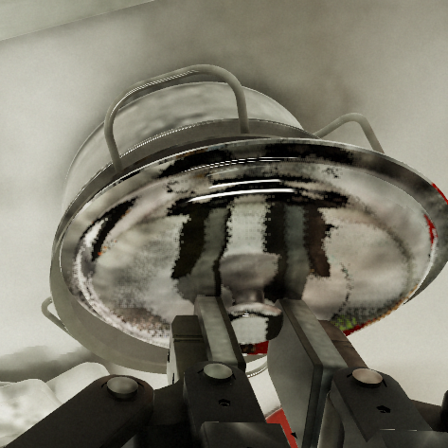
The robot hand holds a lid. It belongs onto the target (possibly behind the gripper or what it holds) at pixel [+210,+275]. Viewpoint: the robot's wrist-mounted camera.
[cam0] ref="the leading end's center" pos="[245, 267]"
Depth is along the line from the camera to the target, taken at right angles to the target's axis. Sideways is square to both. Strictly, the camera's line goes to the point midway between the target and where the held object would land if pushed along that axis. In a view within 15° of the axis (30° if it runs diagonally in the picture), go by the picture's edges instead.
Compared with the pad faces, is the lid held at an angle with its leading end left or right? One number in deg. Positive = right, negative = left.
0
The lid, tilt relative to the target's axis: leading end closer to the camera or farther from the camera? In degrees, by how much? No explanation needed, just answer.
closer, 11°
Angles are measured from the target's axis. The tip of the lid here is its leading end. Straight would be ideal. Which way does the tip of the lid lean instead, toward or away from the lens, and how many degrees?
Toward the lens, 11°
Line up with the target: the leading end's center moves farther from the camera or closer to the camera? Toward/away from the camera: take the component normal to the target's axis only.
farther
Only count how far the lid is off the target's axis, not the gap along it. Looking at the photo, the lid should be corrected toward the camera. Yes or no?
No
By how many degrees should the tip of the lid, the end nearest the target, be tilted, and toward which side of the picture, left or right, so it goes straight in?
13° to the left
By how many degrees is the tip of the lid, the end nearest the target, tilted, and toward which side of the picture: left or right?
13° to the right
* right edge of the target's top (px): [374, 218]
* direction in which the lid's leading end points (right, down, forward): [0.05, -0.85, 0.52]
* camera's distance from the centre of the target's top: 20.2 cm
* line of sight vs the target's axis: 46°
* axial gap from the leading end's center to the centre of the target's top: 22.1 mm
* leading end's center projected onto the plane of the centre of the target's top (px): [224, 214]
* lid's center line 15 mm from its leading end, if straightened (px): [261, 308]
